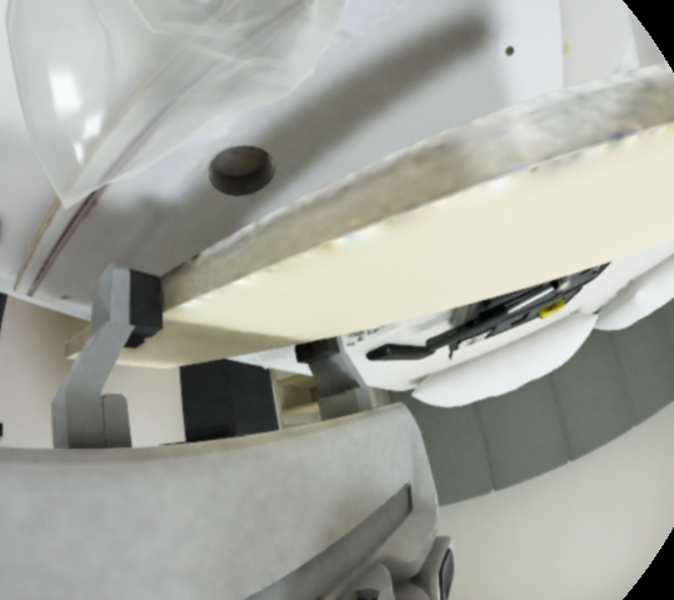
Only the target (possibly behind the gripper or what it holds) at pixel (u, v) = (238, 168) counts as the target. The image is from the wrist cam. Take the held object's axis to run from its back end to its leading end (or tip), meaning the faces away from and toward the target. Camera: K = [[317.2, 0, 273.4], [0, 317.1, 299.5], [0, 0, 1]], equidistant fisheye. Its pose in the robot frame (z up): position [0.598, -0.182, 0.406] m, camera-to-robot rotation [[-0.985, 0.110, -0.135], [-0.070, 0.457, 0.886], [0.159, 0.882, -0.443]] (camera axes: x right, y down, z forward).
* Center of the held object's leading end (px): [299, 283]
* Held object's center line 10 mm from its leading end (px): [302, 313]
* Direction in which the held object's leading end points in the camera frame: [-0.06, -0.95, 0.30]
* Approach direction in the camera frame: [-0.16, -0.88, 0.44]
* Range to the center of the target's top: 14.4 cm
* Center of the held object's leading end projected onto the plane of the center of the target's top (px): [270, 162]

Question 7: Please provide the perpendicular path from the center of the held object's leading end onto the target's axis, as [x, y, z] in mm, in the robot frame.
[13.8, 2.7, 0.0]

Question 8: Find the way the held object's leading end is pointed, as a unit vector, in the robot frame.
[-0.08, -0.16, -0.98]

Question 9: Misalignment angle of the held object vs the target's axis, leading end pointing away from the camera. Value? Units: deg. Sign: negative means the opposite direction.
-8

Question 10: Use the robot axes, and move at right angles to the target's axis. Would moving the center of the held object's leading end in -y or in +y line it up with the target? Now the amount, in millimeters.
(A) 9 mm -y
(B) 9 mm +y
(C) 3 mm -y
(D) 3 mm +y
D

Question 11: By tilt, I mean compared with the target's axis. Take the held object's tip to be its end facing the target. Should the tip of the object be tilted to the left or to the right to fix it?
The tip should be tilted to the left.
